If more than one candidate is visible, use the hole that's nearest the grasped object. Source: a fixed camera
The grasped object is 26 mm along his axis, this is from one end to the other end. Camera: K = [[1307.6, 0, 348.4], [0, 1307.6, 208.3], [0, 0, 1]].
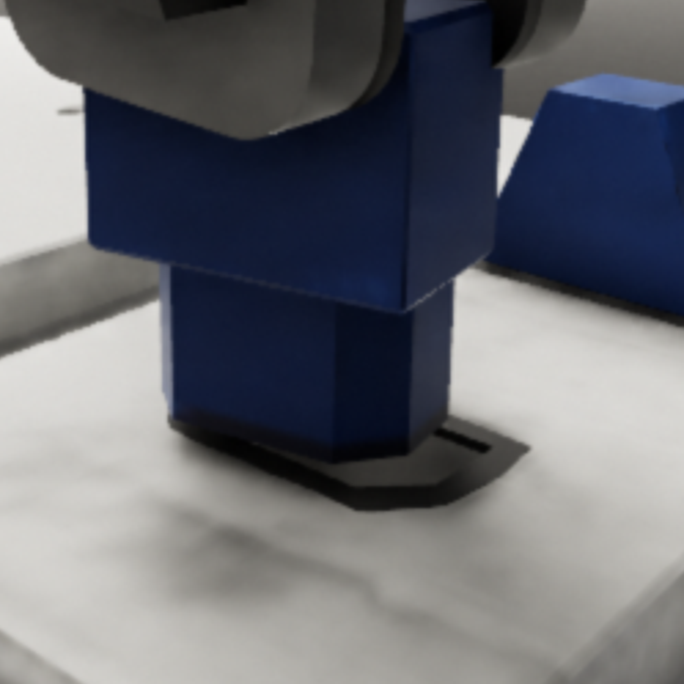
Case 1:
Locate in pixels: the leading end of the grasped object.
(289, 412)
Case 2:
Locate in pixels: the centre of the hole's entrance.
(331, 428)
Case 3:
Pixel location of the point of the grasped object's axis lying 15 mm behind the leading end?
(291, 177)
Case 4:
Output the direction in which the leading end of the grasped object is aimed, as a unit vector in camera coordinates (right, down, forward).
[-0.02, 0.96, 0.29]
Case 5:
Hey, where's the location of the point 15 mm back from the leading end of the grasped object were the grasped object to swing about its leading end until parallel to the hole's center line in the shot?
(292, 178)
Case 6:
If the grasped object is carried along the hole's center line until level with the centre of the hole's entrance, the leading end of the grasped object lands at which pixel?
(288, 443)
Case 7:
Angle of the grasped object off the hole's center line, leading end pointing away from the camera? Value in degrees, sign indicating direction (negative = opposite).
-0.9
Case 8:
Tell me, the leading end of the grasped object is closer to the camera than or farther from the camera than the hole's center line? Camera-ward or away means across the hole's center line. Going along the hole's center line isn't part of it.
Closer
